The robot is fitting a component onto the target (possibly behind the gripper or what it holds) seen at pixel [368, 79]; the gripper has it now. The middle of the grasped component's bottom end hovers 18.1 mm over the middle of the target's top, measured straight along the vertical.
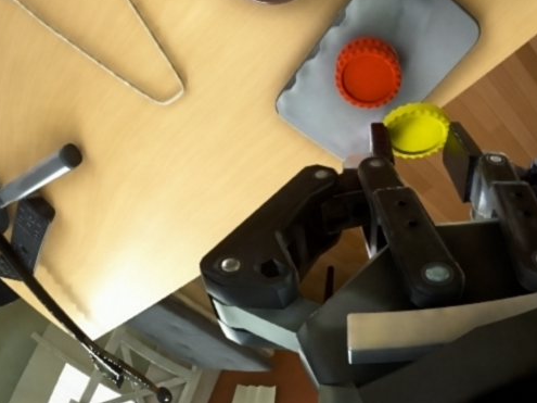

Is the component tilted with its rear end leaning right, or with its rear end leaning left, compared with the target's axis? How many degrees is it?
Right, 2 deg

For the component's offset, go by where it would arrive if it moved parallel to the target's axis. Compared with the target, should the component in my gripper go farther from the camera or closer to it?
It should go closer to the camera.

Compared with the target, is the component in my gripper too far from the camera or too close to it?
It's too far from the camera.

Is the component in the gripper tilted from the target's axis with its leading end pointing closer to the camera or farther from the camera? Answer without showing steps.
Closer

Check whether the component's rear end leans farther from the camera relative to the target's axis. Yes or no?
Yes

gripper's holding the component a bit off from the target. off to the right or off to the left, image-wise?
to the right

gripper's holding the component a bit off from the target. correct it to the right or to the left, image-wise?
to the left

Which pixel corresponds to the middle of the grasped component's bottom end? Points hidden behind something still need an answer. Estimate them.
(415, 127)

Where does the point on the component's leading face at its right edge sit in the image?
(449, 123)

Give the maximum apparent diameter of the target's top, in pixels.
66 px

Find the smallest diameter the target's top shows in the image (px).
60 px

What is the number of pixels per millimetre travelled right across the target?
2.1

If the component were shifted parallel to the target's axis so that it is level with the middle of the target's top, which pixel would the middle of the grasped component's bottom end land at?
(411, 108)

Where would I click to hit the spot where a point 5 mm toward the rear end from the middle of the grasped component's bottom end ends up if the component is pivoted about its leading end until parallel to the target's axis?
(416, 132)

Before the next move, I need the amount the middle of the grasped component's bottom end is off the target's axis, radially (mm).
26.8 mm
